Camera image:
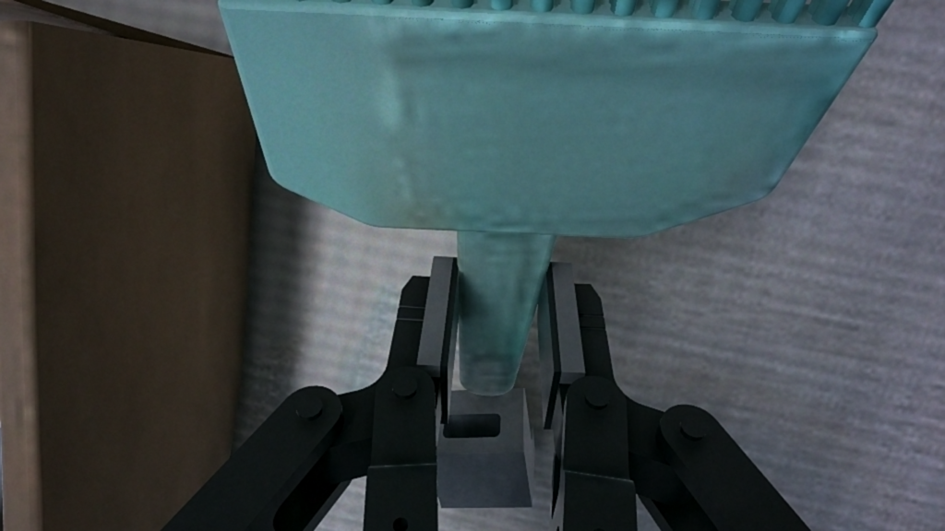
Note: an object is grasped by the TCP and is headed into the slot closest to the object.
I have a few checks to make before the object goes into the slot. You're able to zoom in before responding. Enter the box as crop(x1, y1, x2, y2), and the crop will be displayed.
crop(300, 181, 650, 531)
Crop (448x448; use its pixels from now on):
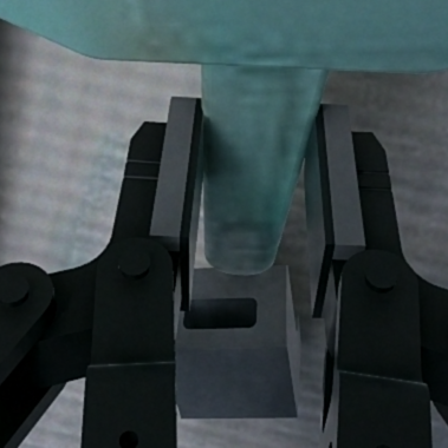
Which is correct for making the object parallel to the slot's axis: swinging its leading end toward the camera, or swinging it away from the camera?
toward
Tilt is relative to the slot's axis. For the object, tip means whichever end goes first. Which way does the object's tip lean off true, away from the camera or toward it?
Away
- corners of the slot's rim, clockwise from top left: (186, 299), (257, 297), (256, 327), (182, 329)
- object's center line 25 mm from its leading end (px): (245, 209)
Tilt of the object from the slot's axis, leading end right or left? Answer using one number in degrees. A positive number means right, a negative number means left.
-8
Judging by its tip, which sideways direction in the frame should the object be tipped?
Right
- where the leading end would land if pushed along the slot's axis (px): (249, 319)
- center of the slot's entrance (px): (220, 313)
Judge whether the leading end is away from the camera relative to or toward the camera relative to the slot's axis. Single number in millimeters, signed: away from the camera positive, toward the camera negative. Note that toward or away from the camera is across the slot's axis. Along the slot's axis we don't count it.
-4.0
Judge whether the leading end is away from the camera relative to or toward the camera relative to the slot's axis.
toward
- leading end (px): (239, 261)
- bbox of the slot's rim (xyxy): [182, 297, 257, 329]
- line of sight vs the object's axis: 29°
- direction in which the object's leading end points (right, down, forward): [-0.04, 0.64, 0.77]
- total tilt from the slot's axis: 16°
